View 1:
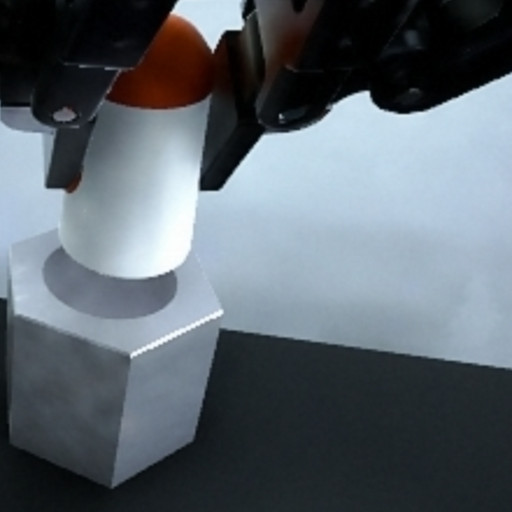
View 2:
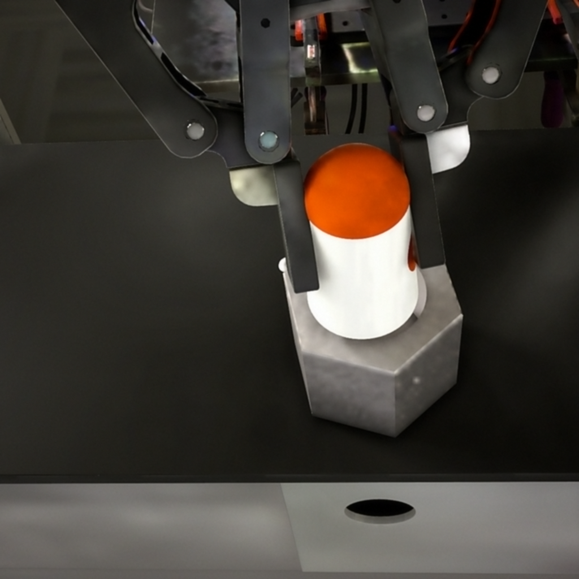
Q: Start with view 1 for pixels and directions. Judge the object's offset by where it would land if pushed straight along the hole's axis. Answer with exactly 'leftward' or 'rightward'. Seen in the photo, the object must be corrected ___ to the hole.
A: leftward
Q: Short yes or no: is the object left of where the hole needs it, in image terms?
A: No
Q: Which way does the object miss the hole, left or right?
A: right
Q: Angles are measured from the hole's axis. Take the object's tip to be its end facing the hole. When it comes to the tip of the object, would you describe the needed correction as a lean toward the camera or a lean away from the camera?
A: Toward
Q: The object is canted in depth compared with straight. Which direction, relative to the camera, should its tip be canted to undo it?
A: Toward the camera
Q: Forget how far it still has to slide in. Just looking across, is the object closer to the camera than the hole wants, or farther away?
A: farther away
